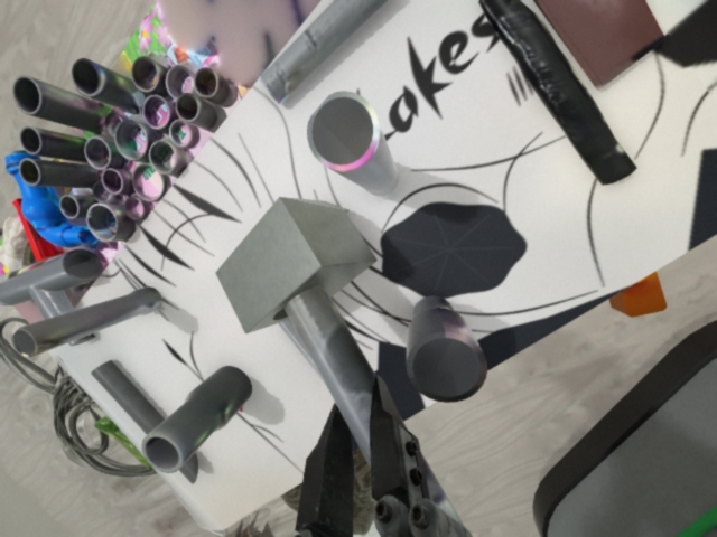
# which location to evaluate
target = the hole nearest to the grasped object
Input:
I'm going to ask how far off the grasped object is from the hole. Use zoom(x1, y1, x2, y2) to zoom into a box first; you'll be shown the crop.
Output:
zoom(220, 220, 440, 440)
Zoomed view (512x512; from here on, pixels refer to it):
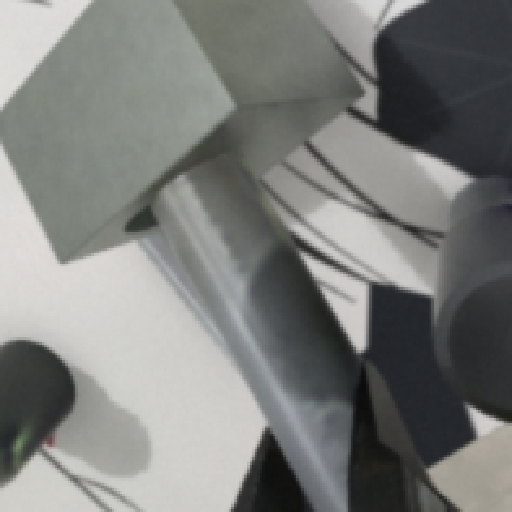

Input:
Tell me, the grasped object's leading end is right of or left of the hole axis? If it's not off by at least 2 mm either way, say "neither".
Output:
right
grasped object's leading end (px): (197, 179)
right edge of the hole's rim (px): (225, 175)
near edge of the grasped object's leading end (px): (192, 167)
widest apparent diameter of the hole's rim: 116 px
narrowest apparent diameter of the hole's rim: 25 px
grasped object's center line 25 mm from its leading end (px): (246, 266)
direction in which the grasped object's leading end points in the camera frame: [-0.52, -0.83, 0.22]
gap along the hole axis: 1.3 mm
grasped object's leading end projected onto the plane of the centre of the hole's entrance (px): (194, 175)
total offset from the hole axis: 19.1 mm
